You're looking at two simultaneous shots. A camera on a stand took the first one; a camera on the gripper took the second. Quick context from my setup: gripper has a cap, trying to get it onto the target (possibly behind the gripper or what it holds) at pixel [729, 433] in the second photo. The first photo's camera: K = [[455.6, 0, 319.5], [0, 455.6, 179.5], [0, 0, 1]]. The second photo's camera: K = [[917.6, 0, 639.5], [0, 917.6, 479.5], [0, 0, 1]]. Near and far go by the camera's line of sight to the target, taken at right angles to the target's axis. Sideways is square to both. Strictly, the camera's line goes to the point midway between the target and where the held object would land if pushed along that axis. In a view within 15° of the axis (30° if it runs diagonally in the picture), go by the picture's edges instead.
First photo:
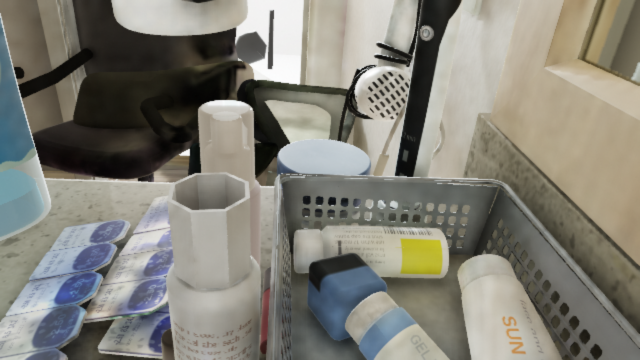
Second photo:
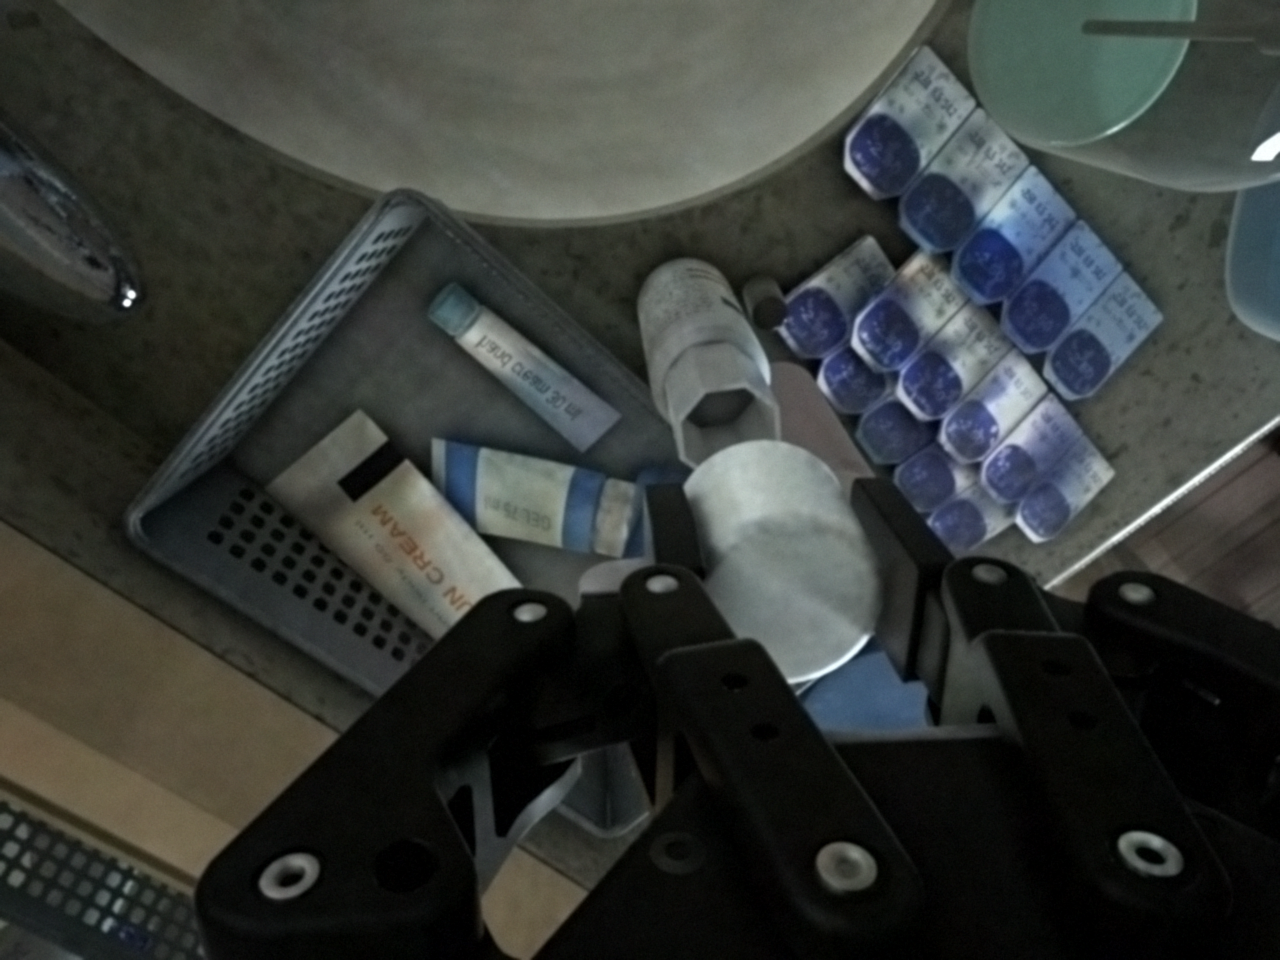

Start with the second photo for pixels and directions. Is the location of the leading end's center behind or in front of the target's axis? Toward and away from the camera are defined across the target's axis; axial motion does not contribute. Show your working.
The second photo: leading end at x=757, y=517, target at x=729, y=433
The first photo: leading end at x=184, y=20, target at x=209, y=190
Let g be the gap along the axis, d the offset away from the second photo's camera, and s the offset to the right in the second photo
s ≈ -0.4 mm
In the second photo it looks 17.7 mm out along the axis: 0.43 g + 0.9 d = 17.7
In the first photo it looks 46.3 mm out along the axis: 0.87 g + 0.41 d + 0.28 s = 46.3
Solving: g = 56.9 mm, d = -7.5 mm
So: in front
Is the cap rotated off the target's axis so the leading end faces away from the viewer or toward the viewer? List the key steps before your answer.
Leading end at x=757, y=517
30 mm back along its center line: x=785, y=592
If it were straight, that would be at x=788, y=602
The difference has a component of 10.7 px toward the viewer
At about 4.79 px/mm, that's 10.7 / 4.79 = 2.2 mm
Its tail end leans asin(2.2 / 30) = 4° that way, so its leading end points away from the viewer
So: away
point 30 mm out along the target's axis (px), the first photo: x=204, y=107
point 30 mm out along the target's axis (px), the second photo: x=748, y=486
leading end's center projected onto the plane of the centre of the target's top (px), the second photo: x=718, y=407
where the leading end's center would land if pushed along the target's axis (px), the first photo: x=197, y=201
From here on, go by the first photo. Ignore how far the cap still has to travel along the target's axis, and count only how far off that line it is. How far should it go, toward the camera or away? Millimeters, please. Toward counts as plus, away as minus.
-6.6 mm
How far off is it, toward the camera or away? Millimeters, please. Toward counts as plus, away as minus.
+6.6 mm
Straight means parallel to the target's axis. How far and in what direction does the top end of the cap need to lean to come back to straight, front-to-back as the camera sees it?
3° away from the camera
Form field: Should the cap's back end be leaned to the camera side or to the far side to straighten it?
The back end should be leaned 3° to the far side.
